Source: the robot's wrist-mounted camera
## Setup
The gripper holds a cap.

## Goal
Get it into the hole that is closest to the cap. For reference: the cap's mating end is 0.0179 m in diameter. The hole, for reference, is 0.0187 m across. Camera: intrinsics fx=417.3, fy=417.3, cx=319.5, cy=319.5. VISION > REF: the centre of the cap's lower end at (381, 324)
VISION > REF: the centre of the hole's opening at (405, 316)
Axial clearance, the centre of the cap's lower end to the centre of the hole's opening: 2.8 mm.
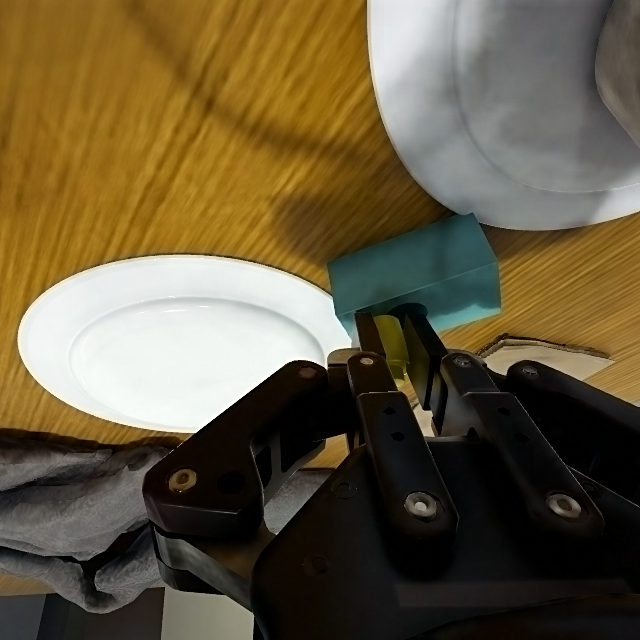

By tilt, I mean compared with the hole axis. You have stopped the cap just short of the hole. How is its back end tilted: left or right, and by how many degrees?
Left, 3°
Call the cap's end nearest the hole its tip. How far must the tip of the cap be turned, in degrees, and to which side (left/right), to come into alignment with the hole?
3 degrees, left
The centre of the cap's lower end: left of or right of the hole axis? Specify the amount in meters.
left, 0.0109 m
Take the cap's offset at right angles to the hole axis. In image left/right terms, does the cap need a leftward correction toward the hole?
No
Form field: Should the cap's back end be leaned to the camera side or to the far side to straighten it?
The back end should be leaned 4° to the camera side.
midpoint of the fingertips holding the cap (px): (385, 333)
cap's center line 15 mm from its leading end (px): (387, 356)
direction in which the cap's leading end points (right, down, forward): [-0.08, -0.84, 0.53]
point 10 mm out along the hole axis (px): (411, 335)
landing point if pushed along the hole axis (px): (379, 319)
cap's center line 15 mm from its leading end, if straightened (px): (388, 354)
